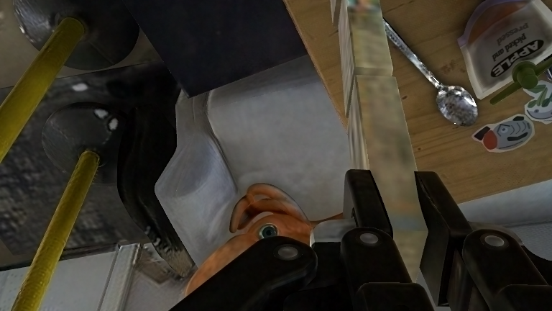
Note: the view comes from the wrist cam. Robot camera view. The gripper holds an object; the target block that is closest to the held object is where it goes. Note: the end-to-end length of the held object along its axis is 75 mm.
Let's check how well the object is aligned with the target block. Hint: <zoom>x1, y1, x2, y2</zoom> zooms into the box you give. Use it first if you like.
<zoom>220, 30, 470, 280</zoom>
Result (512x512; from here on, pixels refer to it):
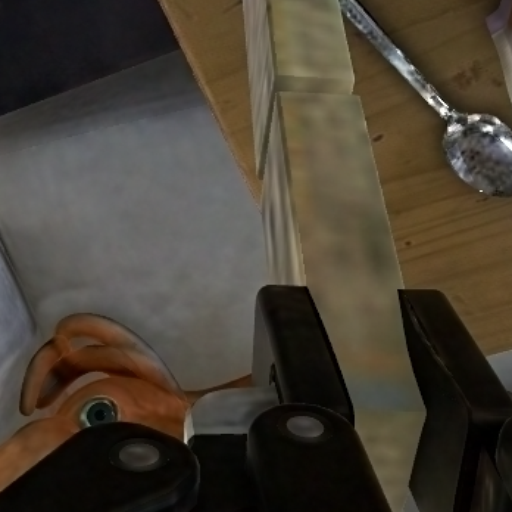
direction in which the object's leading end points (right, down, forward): [0.04, -0.64, 0.76]
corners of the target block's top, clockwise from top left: (274, 73), (356, 78), (332, 186), (256, 181)
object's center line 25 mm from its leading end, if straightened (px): (321, 238)
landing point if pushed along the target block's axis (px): (304, 124)

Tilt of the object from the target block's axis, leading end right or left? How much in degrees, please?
0.2° left

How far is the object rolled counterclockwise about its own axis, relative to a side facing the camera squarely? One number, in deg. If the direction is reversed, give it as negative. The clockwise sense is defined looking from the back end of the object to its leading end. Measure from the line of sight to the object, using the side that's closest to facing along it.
-15.3

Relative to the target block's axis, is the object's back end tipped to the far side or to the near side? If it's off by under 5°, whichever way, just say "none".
none
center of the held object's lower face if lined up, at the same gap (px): (308, 157)
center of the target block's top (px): (304, 132)
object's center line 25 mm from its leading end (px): (321, 235)
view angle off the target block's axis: 35.9°
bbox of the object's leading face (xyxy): [259, 89, 360, 205]

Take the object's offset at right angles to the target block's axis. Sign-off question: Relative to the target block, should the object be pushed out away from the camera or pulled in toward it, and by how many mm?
Out away from the camera, 1.7 mm

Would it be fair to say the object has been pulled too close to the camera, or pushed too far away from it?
pulled
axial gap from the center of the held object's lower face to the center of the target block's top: 8.0 mm
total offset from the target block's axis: 1.7 mm
